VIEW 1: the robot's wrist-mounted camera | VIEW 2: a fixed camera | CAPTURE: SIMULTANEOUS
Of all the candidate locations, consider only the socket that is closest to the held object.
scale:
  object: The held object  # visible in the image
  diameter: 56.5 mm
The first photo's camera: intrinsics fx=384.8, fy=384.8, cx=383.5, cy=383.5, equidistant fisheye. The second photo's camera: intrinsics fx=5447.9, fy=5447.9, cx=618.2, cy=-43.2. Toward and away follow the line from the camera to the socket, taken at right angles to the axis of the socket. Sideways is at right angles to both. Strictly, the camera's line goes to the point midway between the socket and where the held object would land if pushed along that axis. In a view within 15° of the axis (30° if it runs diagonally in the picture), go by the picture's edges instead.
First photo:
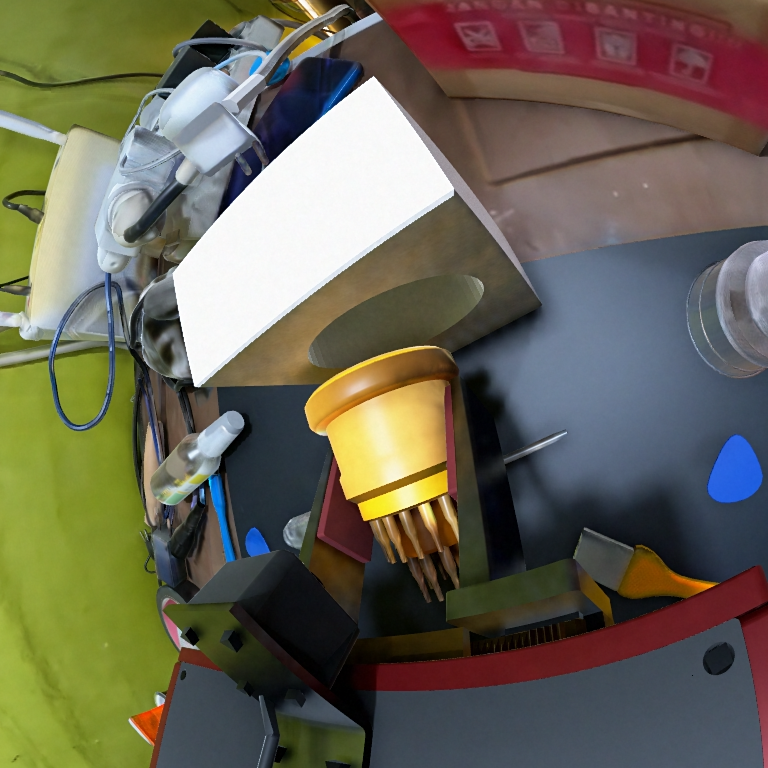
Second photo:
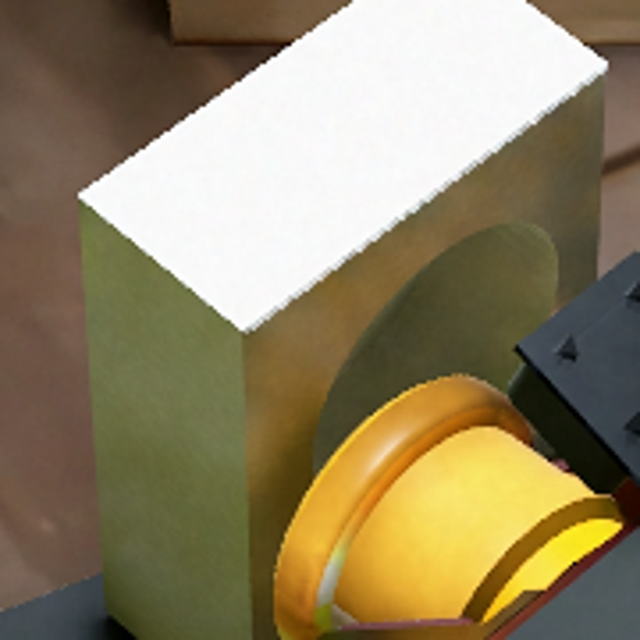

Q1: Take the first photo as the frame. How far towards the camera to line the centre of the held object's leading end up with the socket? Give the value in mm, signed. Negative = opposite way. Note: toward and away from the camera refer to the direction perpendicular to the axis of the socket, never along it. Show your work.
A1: The first photo: leading end at [377, 381], socket at [398, 327]
The second photo: leading end at [383, 511], socket at [437, 364]
Let g be the gap along the axis, d the offset away from the first photo's camera, and s the offset to the right in the first photo
s ≈ -13.2 mm
In the first photo it looks 15.0 mm out along the axis: 0.95 g + 0.31 d + 0.02 s = 15.0
In the second photo it looks 25.4 mm across the axis (down is positive): 0.83 d - 0.56 s = 25.4
Solving: g = 9.0 mm, d = 21.7 mm
Answer: 21.7
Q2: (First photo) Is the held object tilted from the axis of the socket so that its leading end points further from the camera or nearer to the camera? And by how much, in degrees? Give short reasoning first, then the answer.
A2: If it were straight, the held object would be seen about 78° from end-on
It's seen about 74° from end-on
Its rear end leans 78 - 74 = 4° nearer to the camera, so its leading end points further from the camera
Answer: further, 4°
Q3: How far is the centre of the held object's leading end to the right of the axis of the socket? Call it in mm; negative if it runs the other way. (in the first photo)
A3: -13.2
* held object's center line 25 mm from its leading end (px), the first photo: [403, 446]
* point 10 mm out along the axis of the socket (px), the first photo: [410, 356]
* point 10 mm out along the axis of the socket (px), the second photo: [478, 397]
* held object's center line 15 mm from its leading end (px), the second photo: [445, 557]
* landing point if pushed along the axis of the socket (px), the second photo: [347, 482]
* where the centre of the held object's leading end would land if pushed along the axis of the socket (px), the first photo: [369, 359]
